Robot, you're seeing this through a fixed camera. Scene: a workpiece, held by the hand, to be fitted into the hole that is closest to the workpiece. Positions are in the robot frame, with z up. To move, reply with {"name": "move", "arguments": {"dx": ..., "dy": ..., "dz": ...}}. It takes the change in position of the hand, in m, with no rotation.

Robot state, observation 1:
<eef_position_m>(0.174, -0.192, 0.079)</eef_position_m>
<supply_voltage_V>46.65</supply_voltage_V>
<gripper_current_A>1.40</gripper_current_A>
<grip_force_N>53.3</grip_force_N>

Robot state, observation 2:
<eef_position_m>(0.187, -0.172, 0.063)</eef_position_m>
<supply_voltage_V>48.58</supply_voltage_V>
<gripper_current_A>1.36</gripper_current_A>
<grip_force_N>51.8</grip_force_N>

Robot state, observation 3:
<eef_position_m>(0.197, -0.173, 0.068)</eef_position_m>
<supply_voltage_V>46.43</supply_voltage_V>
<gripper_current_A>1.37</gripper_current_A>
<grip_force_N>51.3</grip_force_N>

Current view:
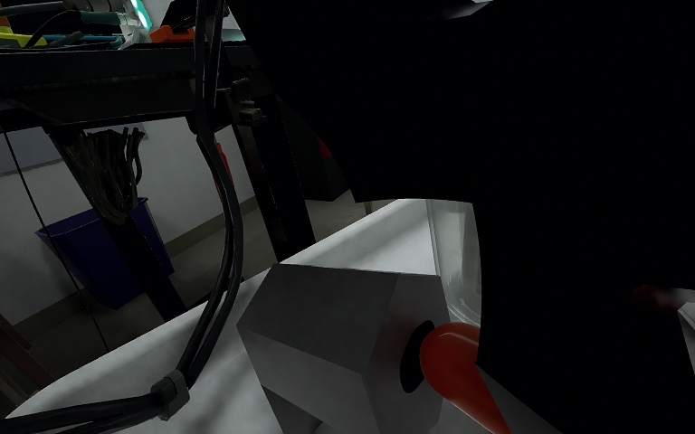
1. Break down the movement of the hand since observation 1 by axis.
(0.023, 0.019, -0.011)
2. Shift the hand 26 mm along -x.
{"name": "move", "arguments": {"dx": -0.026, "dy": 0.000, "dz": 0.000}}
